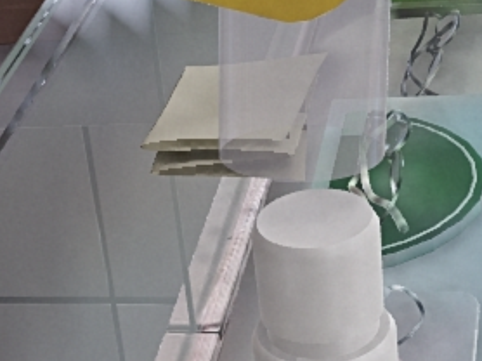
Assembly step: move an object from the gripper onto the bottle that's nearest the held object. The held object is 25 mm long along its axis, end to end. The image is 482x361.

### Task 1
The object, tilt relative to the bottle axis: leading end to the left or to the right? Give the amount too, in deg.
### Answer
left, 5°
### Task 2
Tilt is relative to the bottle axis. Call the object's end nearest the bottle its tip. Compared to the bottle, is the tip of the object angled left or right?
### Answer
Left.
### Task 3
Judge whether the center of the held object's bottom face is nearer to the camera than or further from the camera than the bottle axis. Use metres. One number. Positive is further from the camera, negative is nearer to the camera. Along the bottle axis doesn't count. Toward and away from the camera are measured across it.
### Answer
0.0041
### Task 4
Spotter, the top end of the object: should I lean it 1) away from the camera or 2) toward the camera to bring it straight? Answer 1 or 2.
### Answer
2
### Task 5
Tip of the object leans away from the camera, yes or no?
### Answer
No
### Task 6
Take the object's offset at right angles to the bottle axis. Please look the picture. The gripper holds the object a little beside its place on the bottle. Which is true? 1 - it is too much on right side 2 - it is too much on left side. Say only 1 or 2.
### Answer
2
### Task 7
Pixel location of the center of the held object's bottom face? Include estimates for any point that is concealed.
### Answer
x=301, y=152
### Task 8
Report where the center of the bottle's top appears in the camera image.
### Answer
x=314, y=216
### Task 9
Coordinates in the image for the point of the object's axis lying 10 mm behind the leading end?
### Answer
x=303, y=54
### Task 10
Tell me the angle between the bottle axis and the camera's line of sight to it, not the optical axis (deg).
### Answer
60°
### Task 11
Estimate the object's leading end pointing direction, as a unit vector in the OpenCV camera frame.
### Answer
[0.08, 0.87, 0.49]
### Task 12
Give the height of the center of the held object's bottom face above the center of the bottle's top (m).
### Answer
0.0051 m
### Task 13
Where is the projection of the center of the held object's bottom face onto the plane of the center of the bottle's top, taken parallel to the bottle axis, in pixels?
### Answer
x=304, y=197
